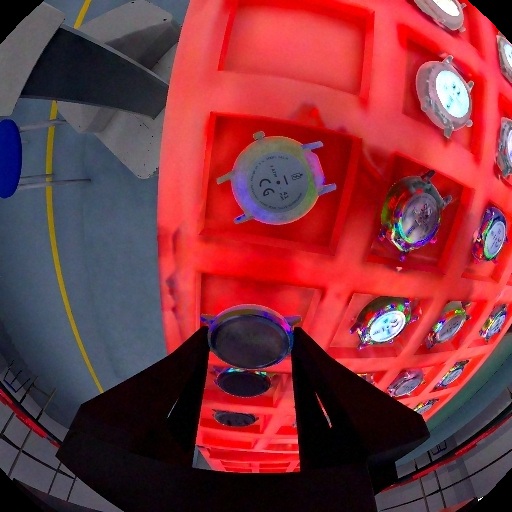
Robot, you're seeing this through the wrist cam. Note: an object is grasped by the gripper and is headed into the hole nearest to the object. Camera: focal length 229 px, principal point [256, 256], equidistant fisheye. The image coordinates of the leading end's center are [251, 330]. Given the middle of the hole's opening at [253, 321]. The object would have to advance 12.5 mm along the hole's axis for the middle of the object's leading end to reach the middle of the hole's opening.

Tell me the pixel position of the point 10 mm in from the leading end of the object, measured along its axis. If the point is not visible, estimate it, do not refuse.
[250, 344]
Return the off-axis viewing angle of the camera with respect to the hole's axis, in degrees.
42 degrees
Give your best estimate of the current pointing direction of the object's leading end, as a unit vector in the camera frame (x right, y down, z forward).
[0.03, -0.40, 0.91]
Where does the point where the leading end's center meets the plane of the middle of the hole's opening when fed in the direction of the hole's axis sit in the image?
[252, 315]
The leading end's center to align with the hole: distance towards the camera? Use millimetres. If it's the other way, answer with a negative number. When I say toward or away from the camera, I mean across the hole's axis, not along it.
-4.5
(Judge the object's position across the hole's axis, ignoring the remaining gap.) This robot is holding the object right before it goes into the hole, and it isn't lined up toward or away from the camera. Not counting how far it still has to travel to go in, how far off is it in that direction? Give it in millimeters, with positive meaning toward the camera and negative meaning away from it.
+4.5 mm
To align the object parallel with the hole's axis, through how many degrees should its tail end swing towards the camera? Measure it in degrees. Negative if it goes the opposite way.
-1
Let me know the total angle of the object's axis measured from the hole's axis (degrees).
1 degree
